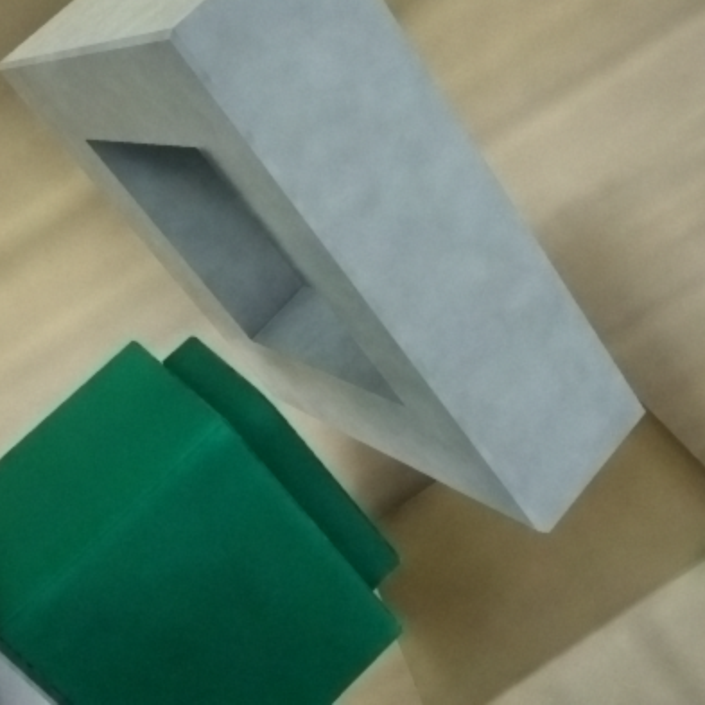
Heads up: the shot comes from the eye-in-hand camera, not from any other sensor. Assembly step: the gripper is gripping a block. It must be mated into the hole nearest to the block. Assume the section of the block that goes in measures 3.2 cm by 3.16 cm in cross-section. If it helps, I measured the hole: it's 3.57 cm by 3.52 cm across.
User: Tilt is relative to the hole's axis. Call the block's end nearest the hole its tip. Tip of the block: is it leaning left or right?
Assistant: Right.

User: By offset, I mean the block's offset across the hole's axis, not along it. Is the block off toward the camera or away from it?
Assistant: away

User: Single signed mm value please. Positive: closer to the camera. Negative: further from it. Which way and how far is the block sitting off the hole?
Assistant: -3.0

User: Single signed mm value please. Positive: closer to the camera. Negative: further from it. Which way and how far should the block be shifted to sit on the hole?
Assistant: 3.0

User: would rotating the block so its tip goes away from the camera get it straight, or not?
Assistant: yes

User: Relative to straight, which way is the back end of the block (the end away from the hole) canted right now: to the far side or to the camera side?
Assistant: Far side

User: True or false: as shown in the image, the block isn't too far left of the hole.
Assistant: True

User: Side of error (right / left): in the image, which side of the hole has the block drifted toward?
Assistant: Right

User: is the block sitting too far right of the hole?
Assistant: yes
